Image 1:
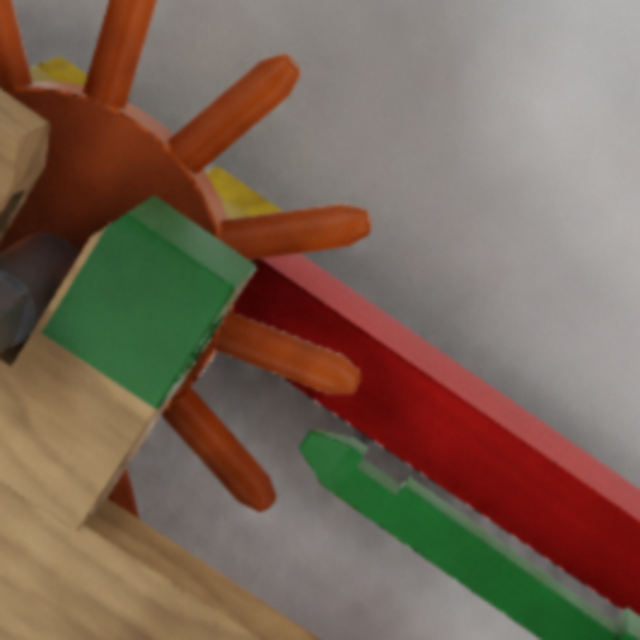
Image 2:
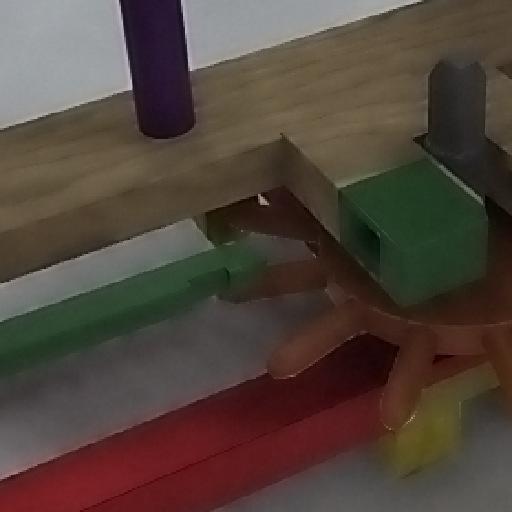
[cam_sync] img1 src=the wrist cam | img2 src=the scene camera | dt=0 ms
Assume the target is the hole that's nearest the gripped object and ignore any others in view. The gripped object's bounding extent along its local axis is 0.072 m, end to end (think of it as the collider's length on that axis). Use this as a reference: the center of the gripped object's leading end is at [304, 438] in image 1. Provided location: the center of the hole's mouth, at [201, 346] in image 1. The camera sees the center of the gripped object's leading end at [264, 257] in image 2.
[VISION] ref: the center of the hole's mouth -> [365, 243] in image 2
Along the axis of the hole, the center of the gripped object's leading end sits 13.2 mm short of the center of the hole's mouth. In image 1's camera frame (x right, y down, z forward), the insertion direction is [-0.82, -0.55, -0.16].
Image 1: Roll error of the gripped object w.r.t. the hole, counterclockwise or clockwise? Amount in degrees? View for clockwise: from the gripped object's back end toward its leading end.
clockwise, 6°
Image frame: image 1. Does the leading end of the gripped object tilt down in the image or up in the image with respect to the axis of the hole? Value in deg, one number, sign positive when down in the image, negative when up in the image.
-2
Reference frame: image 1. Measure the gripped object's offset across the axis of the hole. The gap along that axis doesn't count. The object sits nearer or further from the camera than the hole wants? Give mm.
Nearer, 2.5 mm.
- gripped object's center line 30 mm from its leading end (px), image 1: [552, 613]
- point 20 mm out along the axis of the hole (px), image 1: [372, 460]
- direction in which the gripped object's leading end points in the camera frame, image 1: [-0.80, -0.58, -0.15]
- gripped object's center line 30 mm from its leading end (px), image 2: [22, 342]
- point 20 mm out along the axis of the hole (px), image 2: [219, 300]
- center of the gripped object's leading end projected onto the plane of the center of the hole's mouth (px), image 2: [361, 220]
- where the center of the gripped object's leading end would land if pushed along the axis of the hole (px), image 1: [189, 361]
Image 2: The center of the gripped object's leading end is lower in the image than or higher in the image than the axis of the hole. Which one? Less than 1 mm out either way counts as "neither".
higher
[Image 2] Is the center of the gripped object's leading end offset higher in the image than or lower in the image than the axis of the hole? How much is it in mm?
higher, 2.8 mm
